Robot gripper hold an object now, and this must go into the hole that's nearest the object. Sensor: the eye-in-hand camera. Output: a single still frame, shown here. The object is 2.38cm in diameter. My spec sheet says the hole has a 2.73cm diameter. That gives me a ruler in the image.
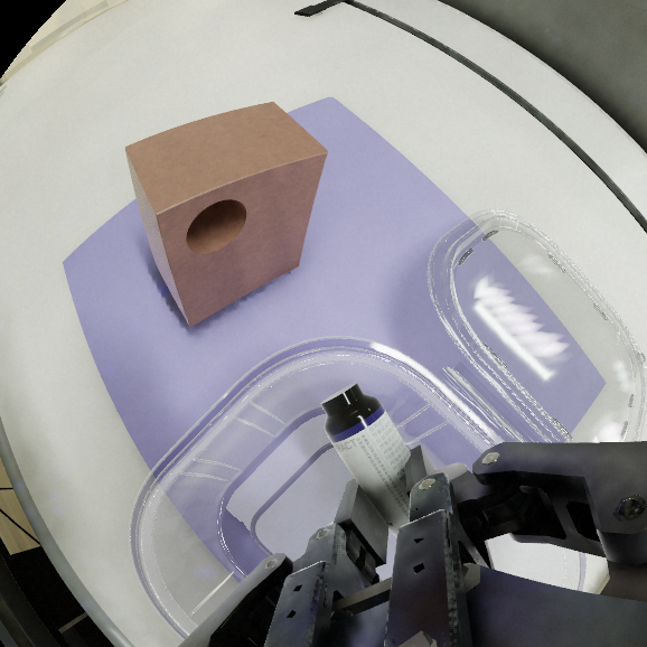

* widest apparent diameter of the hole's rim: 70 px
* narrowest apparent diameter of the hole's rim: 41 px
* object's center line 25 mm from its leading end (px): (372, 449)
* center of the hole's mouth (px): (217, 227)
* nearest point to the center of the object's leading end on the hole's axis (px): (336, 388)

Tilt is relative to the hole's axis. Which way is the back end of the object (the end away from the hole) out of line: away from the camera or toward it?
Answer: Away from the camera

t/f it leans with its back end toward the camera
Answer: false
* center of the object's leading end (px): (338, 393)

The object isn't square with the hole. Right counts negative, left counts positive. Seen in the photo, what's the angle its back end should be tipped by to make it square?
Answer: -9.0°

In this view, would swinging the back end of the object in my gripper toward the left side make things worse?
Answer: Yes
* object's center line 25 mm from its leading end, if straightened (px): (381, 444)
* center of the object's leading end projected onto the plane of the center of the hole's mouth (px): (229, 247)

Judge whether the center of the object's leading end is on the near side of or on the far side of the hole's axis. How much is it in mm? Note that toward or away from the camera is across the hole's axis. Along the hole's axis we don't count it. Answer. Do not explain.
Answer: 16.3 mm to the far side

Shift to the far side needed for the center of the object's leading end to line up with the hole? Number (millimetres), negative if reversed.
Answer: -16.3
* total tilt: 13.6 deg
